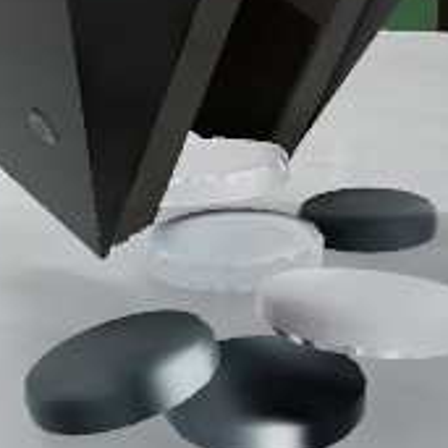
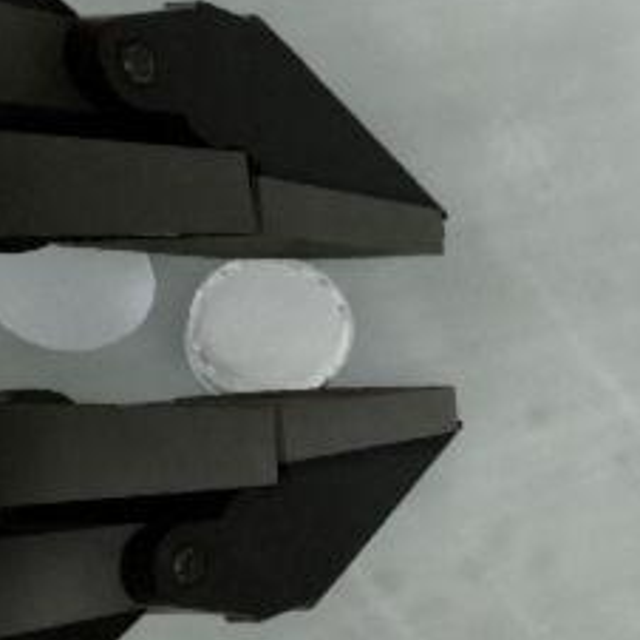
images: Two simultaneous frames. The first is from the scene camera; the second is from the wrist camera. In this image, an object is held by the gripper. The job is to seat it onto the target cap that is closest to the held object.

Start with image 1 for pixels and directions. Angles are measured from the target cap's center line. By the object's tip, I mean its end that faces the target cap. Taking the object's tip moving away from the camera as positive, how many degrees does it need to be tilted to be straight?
3°

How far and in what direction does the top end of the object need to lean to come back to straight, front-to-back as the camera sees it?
3° toward the camera

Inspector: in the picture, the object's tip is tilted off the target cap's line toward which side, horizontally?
Right

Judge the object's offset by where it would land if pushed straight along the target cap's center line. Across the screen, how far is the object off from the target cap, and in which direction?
4 mm to the left

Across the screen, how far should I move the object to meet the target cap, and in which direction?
4 mm to the right
